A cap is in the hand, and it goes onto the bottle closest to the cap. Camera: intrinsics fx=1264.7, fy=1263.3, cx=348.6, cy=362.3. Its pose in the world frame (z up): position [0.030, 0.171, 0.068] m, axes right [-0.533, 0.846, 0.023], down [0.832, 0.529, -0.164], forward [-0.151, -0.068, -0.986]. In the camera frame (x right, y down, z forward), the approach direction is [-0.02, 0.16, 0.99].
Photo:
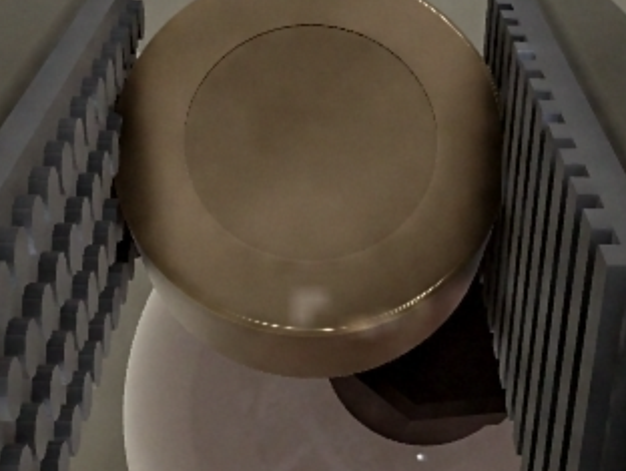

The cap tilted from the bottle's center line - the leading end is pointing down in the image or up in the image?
down
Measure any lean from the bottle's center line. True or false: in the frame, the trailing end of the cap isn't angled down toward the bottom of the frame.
True
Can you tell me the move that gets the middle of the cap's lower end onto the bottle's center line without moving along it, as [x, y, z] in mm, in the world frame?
[-1.9, 13.0, 0.0]
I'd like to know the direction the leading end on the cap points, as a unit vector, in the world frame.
[0.06, 0.04, -1.00]
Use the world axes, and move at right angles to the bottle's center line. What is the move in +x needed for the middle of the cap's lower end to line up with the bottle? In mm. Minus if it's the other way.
-1.9
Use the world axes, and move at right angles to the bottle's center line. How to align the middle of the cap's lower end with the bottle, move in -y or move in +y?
+y
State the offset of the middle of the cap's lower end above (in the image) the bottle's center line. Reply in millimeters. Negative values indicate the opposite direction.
+5.3
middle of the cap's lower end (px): (312, 210)
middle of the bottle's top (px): (448, 292)
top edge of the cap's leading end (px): (313, 51)
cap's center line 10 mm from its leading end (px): (311, 164)
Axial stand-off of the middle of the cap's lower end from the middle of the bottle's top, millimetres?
Can't tell exactly when looking along the axis: probably 0 to 10 mm. A side view would help.
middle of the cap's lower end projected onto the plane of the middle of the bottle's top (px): (312, 233)
